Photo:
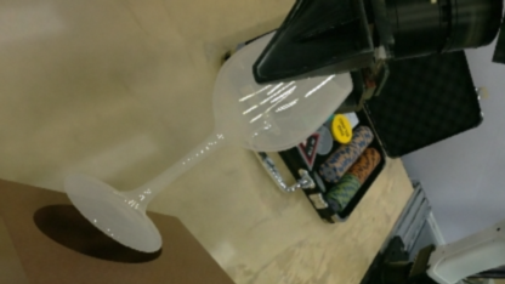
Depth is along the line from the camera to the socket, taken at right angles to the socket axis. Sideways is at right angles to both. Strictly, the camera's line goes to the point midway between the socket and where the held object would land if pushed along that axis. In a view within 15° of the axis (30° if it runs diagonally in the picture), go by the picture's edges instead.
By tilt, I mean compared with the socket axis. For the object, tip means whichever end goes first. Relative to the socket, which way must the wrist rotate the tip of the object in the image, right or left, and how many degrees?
Right, 20.1 degrees
